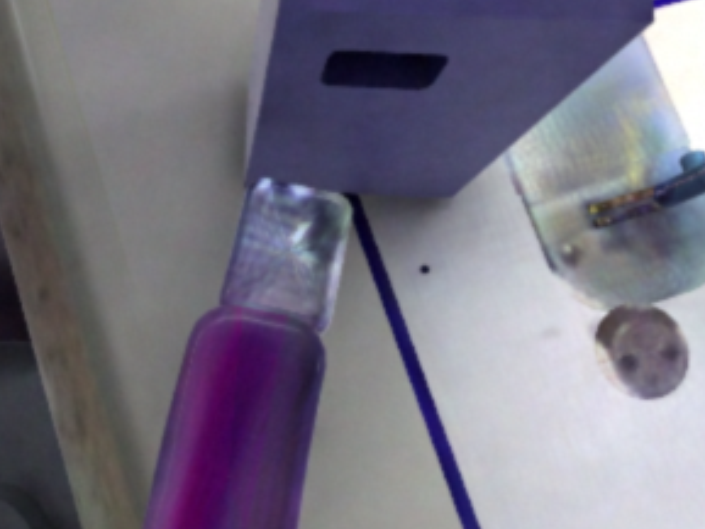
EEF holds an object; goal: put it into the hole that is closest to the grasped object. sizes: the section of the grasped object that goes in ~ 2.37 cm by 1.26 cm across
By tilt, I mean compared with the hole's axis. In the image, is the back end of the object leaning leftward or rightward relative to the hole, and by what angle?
Leftward, 9°
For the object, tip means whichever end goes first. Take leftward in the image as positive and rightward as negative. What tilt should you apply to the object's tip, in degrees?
9°
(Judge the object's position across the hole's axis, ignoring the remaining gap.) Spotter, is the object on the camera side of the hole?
No
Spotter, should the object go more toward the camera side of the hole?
Yes
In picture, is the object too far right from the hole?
No
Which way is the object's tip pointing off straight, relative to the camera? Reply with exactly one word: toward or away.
away
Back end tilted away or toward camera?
toward
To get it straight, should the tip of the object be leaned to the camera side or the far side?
Lean it 8° to the camera side.
